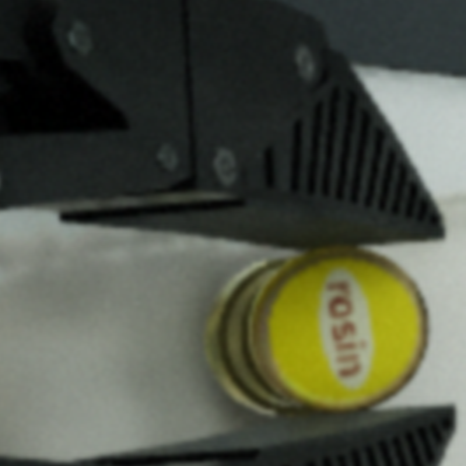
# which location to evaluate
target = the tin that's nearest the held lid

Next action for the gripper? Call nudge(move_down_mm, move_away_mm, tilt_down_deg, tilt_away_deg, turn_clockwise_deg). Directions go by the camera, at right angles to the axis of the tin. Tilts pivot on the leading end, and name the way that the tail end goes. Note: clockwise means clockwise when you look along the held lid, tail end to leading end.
nudge(0.6, -2.3, 1, 16, 0)
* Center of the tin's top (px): [315, 334]
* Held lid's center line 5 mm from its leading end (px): [342, 329]
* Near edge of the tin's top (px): [239, 340]
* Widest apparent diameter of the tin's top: 146 px
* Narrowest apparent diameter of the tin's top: 142 px
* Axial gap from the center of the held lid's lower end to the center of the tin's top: 4.5 mm
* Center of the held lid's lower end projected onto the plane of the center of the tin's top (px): [327, 330]
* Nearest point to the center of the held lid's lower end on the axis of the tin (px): [326, 334]
